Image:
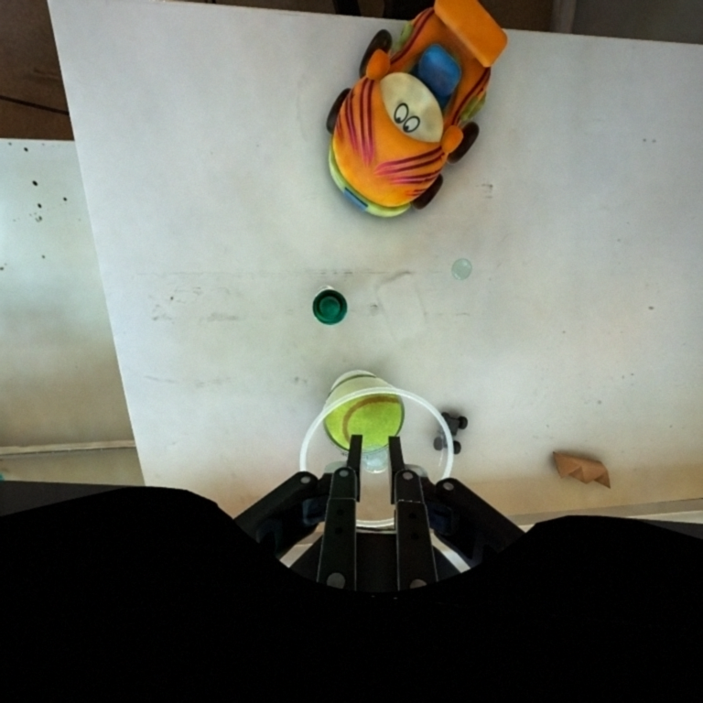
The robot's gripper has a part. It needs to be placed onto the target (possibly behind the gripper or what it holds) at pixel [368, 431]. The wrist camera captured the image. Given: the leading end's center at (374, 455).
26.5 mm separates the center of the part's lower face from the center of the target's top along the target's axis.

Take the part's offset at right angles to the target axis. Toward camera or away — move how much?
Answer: 3.3 mm toward the camera.
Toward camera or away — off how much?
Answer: 3.3 mm away from the camera.
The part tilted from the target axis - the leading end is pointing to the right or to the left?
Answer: Right
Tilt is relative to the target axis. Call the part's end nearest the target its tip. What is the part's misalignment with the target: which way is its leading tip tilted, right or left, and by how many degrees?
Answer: Right, 10 degrees
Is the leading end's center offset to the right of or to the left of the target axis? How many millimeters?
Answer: Left, 1.2 mm
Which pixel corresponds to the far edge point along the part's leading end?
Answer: (378, 468)
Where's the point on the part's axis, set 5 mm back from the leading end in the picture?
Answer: (374, 460)
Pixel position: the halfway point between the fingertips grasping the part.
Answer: (374, 448)
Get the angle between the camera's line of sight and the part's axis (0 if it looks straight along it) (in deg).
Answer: 35°
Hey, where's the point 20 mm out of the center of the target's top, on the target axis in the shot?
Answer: (373, 445)
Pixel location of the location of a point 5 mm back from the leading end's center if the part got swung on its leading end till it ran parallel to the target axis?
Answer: (376, 460)
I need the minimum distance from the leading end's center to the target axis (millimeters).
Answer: 3.5 mm
